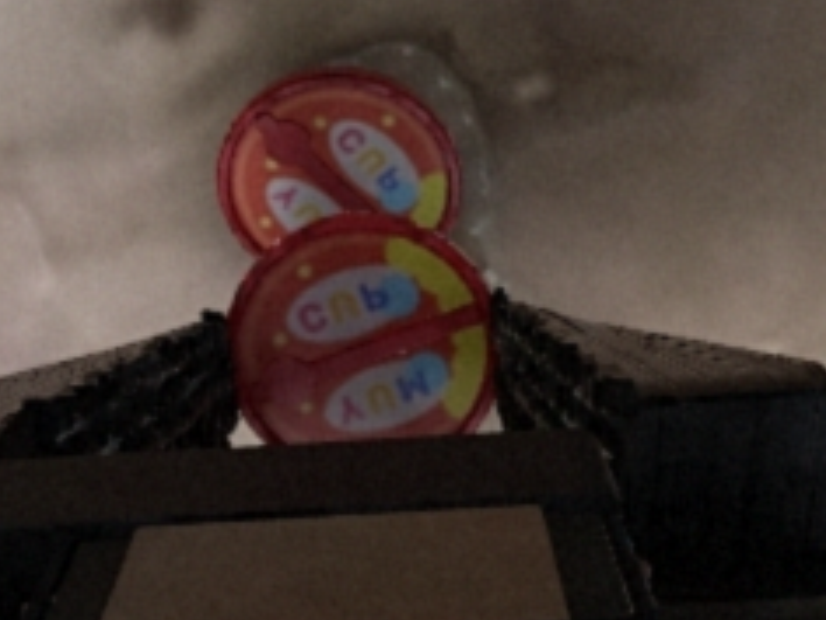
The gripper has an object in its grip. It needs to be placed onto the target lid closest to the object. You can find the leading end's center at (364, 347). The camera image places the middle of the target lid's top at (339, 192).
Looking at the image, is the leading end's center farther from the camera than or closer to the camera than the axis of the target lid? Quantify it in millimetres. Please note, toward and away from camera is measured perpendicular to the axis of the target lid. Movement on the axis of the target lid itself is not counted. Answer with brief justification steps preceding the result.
Leading end at (364, 347), target lid at (339, 192)
Gap along the axis ≈ 31.6 mm
Pushed straight on, it lands at (367, 254)
Its miss has a component of 59.5 px farther from the camera
Scale that way ≈ 4.13 px/mm
Offset = 59.5 / 4.13 = 14.4 mm
Final answer: 14.4 mm farther

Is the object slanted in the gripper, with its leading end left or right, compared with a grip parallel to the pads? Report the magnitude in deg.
Can't tell exactly from this view: somewhere between 22 degrees left and 12 degrees right. I'd look again from closer, or from another side.

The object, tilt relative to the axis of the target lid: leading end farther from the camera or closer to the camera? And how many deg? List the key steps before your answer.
If it were straight, the object would be seen about 39° from end-on
It's seen about 18° from end-on
Its back end leans 39 - 18 = 21° closer to the camera, so its leading end points farther from the camera
Final answer: 21 degrees farther
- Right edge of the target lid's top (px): (462, 201)
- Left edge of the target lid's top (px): (214, 184)
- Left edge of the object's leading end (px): (226, 338)
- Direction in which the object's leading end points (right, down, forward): [0.00, -0.22, 0.98]
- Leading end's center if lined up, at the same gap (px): (331, 280)
